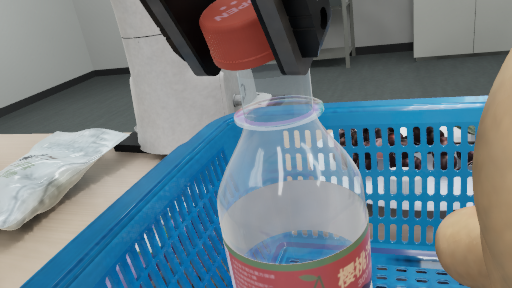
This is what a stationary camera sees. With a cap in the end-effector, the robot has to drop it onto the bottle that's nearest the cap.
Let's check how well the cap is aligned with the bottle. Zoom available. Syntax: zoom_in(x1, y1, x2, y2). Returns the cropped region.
zoom_in(150, 0, 350, 200)
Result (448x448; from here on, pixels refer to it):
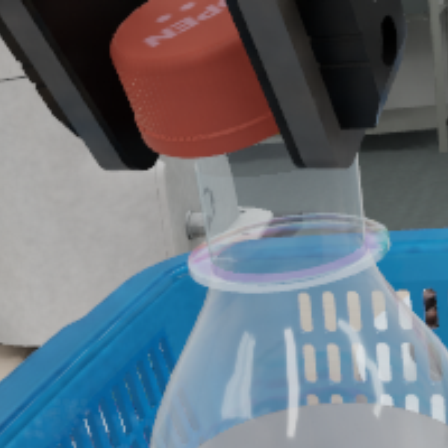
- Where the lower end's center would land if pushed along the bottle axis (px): (253, 244)
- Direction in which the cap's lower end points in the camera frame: [0.30, 0.72, 0.63]

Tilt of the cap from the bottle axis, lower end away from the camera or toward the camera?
Away
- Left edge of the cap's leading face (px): (142, 131)
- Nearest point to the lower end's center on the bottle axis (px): (267, 100)
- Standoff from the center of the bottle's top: 22.7 mm
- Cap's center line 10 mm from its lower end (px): (210, 43)

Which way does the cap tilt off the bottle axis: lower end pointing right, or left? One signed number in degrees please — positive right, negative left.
9

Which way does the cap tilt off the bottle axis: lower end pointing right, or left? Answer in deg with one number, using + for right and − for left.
9

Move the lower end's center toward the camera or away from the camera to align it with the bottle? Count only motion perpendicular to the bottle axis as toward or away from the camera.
Toward

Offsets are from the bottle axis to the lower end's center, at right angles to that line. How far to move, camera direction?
2.9 mm toward the camera.
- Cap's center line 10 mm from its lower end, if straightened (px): (221, 34)
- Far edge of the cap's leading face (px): (222, 62)
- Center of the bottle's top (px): (287, 244)
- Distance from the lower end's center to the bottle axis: 6.0 mm
